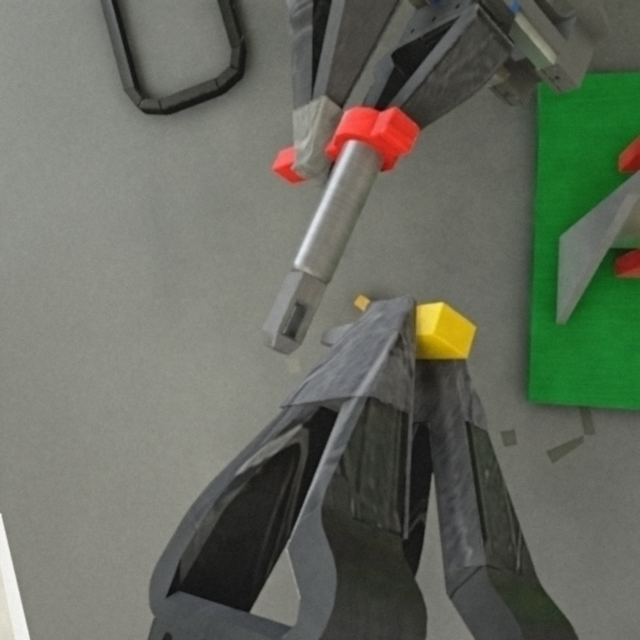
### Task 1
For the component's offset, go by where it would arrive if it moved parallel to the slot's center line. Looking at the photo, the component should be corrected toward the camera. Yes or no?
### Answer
Yes
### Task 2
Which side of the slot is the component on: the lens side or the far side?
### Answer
the far side
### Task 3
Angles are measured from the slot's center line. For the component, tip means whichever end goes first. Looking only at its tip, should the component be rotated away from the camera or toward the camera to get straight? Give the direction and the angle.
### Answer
Away from the camera, 3°
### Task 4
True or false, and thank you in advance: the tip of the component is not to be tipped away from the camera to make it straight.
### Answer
False
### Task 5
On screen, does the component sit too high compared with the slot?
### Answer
No
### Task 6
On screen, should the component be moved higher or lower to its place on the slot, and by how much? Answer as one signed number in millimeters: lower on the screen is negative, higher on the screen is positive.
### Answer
+3.8 mm
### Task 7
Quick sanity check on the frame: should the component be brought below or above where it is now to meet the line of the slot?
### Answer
Above
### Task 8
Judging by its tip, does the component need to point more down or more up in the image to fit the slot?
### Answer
up
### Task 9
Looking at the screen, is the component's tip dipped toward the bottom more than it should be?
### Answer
Yes
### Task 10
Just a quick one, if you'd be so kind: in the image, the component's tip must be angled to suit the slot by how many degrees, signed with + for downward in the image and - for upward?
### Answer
-8°
